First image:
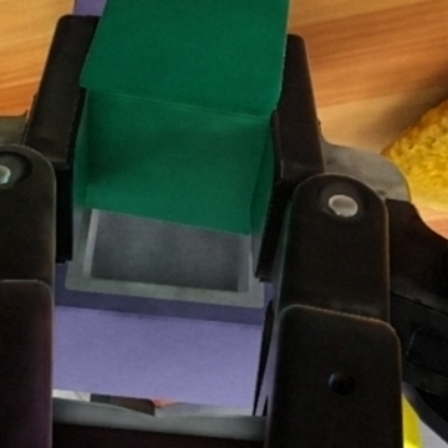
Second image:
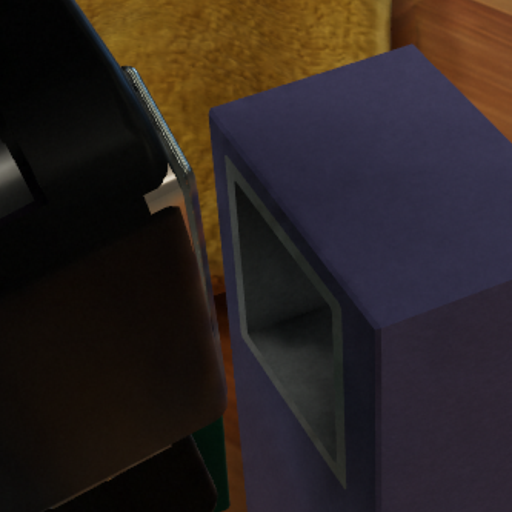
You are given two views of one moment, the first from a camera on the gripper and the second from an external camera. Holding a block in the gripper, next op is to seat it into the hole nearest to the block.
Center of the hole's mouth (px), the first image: [170, 216]
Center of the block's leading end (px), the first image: [177, 157]
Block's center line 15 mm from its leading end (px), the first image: [184, 98]
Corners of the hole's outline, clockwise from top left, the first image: [102, 148], [249, 162], [248, 293], [81, 277]
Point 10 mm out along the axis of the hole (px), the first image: [174, 184]
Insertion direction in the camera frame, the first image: [-0.06, 0.68, 0.73]
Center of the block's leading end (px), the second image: [182, 369]
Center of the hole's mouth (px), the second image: [285, 322]
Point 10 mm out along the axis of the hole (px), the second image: [219, 346]
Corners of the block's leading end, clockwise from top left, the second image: [131, 225], [221, 376], [232, 509], [150, 363]
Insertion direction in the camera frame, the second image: [0.90, -0.33, 0.27]
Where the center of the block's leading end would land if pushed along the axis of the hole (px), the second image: [286, 331]
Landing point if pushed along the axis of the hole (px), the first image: [171, 208]

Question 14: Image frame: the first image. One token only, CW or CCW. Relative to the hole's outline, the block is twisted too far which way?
CW

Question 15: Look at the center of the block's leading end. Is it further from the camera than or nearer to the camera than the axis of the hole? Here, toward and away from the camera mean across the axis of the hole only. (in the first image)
Further

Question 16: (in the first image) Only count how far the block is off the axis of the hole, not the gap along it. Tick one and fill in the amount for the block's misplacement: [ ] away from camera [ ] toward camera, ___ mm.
Away from camera, 2 mm

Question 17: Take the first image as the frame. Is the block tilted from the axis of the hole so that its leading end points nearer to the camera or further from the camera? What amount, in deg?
1° nearer

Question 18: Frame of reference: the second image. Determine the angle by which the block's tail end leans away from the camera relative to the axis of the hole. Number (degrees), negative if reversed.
+1
